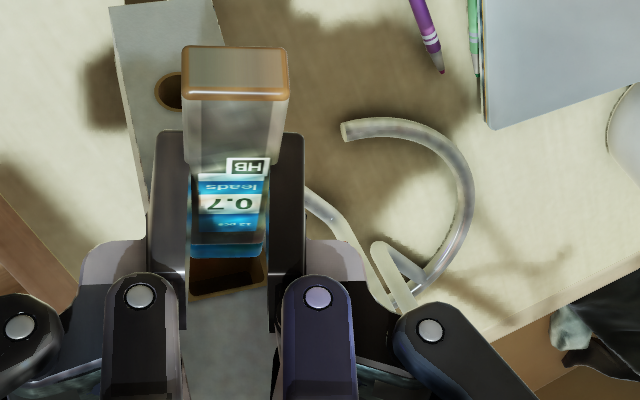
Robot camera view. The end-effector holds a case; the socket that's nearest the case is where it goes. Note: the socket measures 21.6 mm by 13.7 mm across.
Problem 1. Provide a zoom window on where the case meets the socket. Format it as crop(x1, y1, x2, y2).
crop(50, 80, 350, 380)
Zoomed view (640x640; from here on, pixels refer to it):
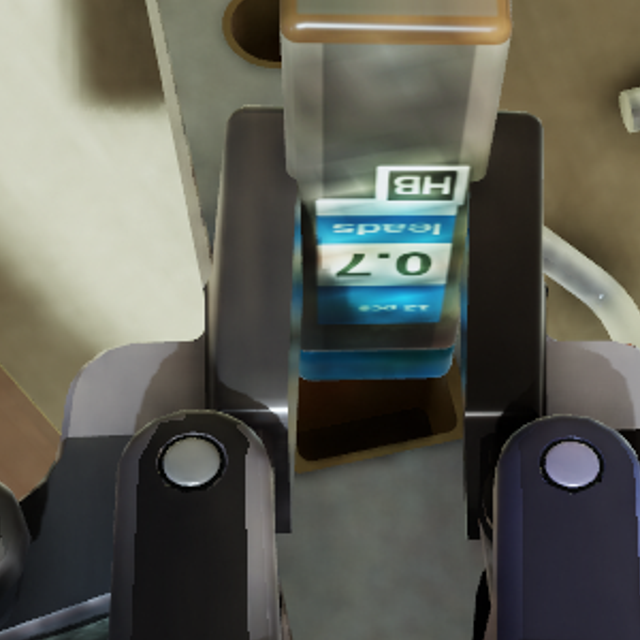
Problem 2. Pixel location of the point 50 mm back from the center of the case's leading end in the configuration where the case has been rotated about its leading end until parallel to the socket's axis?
(390, 113)
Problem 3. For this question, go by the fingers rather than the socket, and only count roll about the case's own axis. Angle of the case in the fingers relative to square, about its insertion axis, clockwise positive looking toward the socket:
-2°
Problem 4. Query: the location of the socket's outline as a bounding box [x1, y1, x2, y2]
[279, 339, 460, 463]
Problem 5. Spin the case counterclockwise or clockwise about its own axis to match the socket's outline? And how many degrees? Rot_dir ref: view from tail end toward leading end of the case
Counterclockwise, 11°
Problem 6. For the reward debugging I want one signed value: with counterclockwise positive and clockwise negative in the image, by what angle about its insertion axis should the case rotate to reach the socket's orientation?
11°
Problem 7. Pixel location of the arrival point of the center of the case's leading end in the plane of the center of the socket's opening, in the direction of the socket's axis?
(367, 410)
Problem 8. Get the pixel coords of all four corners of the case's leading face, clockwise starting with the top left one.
(295, 304), (446, 301), (450, 381), (295, 385)
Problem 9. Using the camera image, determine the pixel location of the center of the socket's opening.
(370, 400)
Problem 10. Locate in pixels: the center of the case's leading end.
(372, 342)
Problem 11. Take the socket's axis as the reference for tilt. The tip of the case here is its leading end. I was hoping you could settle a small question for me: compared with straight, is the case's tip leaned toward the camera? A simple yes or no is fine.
No
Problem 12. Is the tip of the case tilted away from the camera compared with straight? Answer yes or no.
yes
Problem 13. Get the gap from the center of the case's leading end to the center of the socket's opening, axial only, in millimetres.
20.8 mm
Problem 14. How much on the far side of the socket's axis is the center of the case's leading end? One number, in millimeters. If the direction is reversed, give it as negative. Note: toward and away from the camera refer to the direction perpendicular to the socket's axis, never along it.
-1.6
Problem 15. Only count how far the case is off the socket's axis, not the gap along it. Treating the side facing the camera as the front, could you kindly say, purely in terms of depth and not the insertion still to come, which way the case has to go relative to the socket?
Toward the back
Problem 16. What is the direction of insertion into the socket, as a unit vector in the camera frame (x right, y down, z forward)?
[-0.15, 0.48, 0.86]
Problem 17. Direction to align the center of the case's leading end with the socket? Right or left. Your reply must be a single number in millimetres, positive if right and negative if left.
0.3
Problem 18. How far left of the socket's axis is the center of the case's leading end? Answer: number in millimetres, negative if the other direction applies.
0.3
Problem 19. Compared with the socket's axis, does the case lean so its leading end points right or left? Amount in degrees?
0°
